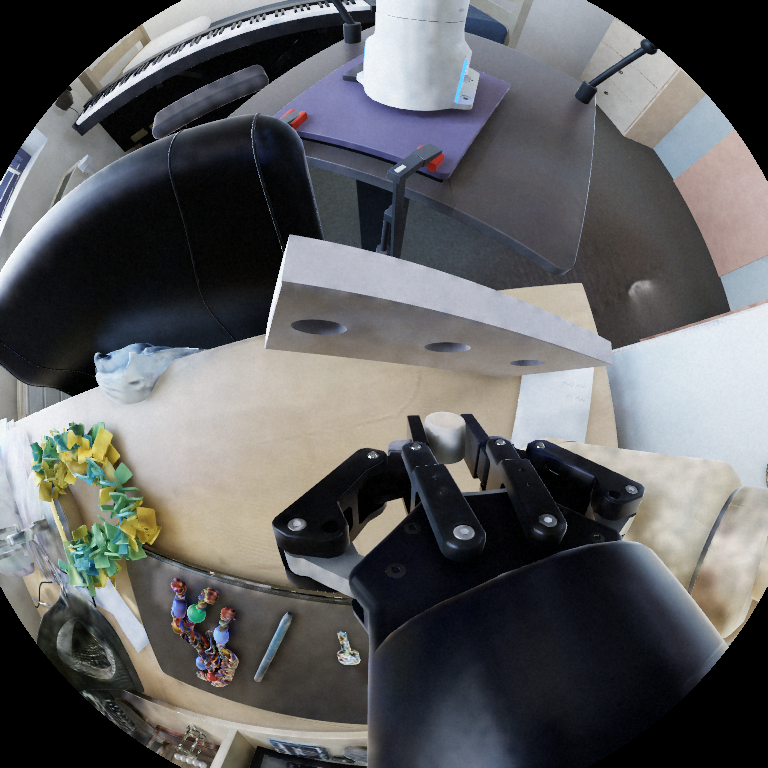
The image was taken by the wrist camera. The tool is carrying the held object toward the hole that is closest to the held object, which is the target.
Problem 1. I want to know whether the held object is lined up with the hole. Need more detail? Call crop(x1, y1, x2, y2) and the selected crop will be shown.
crop(360, 270, 560, 470)
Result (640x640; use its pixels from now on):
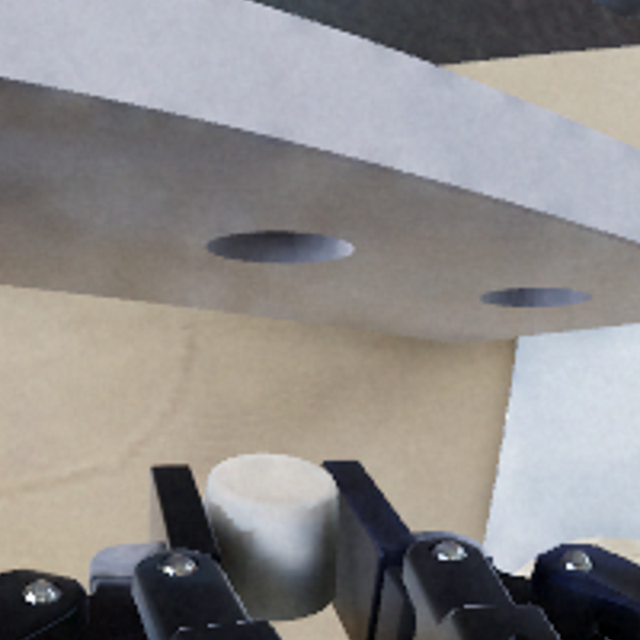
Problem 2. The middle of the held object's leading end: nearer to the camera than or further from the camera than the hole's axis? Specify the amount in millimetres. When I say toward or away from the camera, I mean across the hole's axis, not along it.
Unclear from this view: somewhere between 9.0 mm nearer and 2.0 mm further. A closer look or another angle would help.
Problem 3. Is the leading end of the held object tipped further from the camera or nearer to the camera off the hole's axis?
Nearer
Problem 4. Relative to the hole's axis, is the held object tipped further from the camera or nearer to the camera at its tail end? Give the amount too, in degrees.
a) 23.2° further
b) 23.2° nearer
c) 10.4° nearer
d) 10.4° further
a
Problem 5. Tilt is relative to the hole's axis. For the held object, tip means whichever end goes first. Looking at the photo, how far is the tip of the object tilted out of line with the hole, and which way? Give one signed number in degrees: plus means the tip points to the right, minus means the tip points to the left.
3.3°
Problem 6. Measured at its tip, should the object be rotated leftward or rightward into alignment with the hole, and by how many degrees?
Leftward, 3.3°
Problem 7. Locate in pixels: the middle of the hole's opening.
[279, 248]
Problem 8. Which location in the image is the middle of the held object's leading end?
[273, 477]
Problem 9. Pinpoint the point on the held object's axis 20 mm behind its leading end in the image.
[262, 580]
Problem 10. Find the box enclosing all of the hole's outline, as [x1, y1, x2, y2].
[205, 231, 354, 263]
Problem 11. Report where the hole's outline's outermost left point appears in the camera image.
[205, 247]
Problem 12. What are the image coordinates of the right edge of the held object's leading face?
[338, 482]
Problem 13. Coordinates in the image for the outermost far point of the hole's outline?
[279, 263]
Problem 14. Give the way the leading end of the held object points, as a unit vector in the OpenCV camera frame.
[0.02, -0.95, -0.31]
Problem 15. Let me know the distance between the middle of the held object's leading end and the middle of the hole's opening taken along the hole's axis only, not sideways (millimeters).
38.6 mm
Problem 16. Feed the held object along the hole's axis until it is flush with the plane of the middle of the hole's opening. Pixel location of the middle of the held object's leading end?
[279, 248]
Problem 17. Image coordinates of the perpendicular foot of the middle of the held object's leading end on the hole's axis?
[274, 477]
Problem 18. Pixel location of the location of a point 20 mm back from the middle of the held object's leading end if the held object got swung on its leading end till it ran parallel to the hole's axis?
[267, 596]
